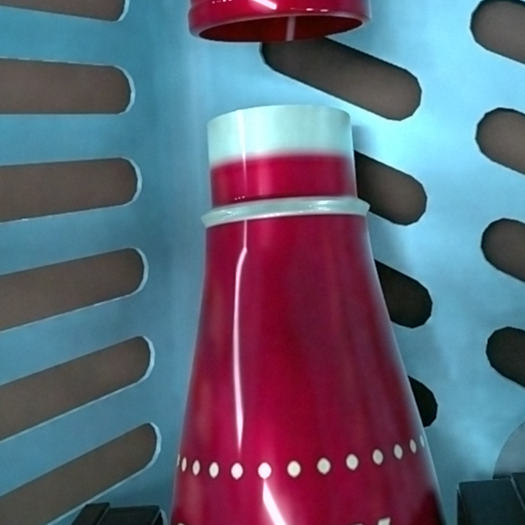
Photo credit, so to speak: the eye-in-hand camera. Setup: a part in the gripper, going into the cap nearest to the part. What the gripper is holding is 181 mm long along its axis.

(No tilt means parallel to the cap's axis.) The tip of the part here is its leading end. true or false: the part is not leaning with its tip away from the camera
false
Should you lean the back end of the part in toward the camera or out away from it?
away
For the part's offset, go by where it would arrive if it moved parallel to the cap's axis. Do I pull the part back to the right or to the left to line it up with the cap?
right
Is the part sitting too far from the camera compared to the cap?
Yes
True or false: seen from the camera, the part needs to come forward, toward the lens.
True
